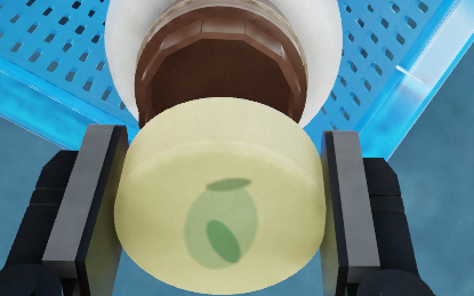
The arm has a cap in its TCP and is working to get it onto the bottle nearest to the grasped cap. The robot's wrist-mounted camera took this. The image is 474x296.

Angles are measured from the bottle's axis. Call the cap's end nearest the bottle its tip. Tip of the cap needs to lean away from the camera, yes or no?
Yes

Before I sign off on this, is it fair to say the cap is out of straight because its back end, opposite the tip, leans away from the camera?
Yes

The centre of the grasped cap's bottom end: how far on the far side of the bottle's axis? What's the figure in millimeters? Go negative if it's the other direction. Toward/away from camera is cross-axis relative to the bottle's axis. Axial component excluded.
+10.7

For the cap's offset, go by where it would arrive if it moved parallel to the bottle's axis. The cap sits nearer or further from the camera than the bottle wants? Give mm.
Further, 10.7 mm.

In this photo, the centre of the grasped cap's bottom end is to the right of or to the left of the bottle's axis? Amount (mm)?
1.8 mm right
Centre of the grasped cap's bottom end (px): [224, 173]
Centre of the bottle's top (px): [219, 110]
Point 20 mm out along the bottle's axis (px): [216, 150]
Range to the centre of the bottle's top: 15.4 cm
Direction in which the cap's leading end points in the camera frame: [-0.04, -0.58, 0.81]
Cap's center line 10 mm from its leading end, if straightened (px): [223, 196]
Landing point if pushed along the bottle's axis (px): [225, 157]
